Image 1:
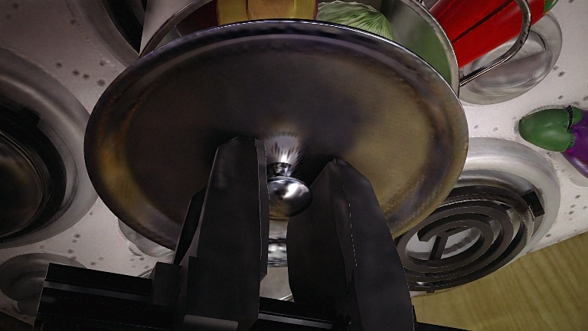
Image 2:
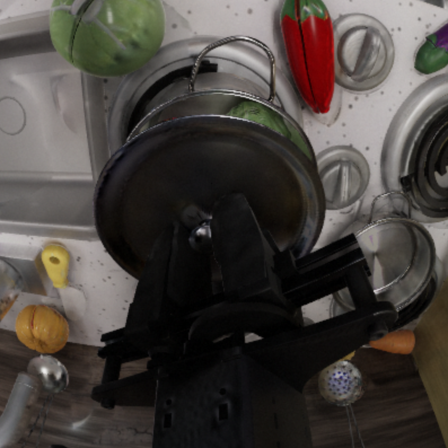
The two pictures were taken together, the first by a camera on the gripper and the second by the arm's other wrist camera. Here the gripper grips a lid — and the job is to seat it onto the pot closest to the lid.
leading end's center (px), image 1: [278, 157]
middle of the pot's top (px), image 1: [296, 121]
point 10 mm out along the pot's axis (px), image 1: [300, 146]
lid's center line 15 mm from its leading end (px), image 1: [280, 203]
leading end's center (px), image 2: [209, 219]
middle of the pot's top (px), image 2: [217, 192]
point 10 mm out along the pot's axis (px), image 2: [218, 203]
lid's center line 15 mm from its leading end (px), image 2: [209, 243]
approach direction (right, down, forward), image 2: [0.01, -0.51, 0.86]
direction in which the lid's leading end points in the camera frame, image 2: [0.00, -0.57, 0.82]
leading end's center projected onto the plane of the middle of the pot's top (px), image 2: [209, 201]
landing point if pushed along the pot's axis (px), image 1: [274, 122]

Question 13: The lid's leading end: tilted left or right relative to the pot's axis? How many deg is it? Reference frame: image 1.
right, 3°

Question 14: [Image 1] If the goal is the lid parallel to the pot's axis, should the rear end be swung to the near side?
yes

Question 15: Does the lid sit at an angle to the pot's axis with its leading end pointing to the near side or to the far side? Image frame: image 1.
near side
